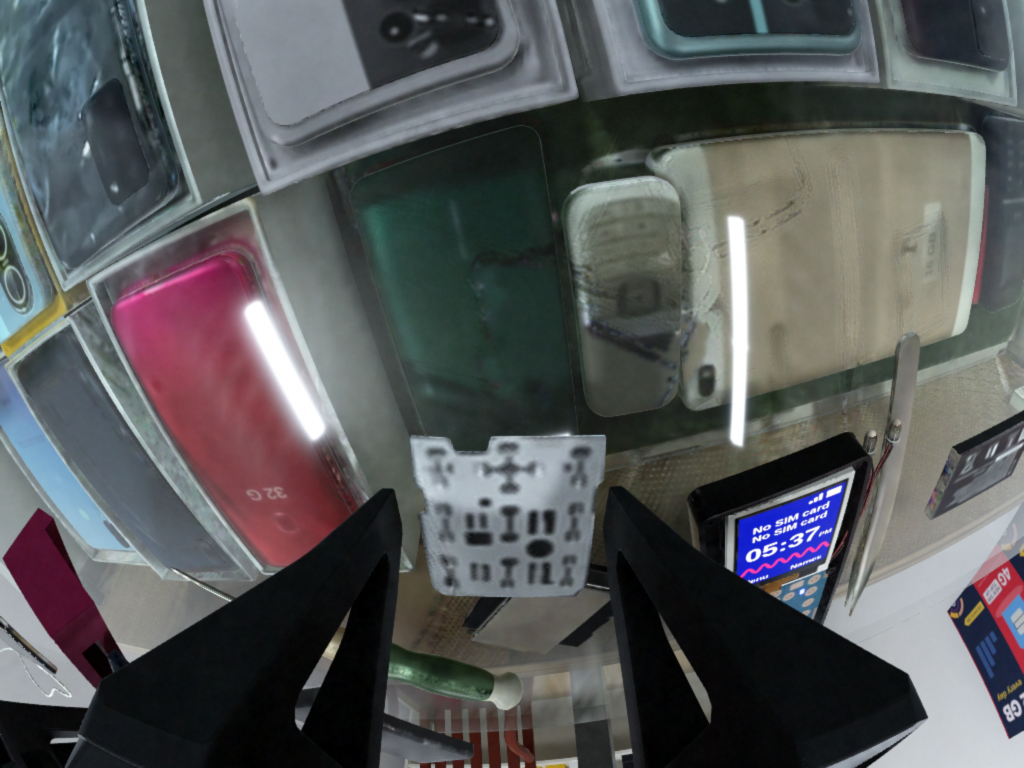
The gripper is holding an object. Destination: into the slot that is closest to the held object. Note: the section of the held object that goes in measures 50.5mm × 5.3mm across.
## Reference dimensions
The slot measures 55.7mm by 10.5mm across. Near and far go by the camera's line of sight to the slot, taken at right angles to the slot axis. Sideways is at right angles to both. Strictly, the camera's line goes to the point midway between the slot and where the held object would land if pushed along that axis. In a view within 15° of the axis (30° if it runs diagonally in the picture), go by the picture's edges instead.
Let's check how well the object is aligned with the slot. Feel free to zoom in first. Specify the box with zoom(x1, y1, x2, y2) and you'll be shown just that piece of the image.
zoom(70, 620, 180, 730)
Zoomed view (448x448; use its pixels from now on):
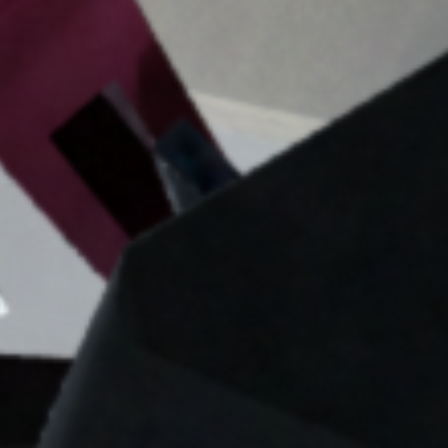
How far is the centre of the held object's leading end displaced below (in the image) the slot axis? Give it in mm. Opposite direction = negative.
-3.7
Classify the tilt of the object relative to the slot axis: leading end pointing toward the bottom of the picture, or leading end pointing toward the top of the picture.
Down
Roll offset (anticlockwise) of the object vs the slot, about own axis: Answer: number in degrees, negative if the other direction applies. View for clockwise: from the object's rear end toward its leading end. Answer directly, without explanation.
-6
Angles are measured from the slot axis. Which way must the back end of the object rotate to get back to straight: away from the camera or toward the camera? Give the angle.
Toward the camera, 2°
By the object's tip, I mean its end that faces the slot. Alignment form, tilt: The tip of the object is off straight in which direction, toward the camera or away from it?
The tip is off straight by 2° toward the camera.
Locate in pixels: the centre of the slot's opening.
(141, 190)
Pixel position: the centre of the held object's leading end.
(189, 203)
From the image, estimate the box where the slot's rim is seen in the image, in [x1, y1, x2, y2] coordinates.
[47, 79, 218, 280]
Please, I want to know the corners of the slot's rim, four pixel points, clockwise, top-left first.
(47, 136), (115, 79), (218, 231), (165, 280)
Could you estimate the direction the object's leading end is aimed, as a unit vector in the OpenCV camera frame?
[-0.84, -0.54, 0.00]
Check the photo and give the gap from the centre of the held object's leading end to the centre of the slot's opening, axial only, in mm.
5.0
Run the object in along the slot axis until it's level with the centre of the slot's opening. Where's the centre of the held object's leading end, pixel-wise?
(161, 170)
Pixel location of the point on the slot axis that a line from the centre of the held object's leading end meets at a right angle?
(169, 223)
